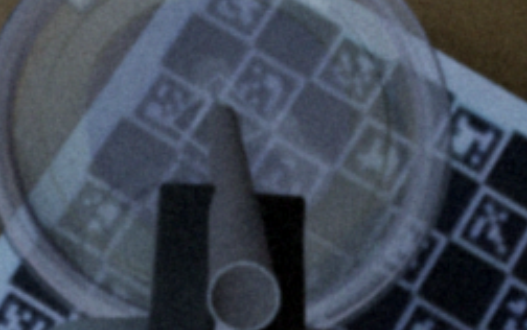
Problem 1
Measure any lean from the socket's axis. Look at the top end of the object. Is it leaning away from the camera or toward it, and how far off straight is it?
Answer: Toward the camera, 24 degrees
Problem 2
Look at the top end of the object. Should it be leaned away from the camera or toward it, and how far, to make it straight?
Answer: Away from the camera, 24 degrees
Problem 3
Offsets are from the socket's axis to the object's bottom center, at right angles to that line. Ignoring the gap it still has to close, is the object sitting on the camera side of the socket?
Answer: Yes
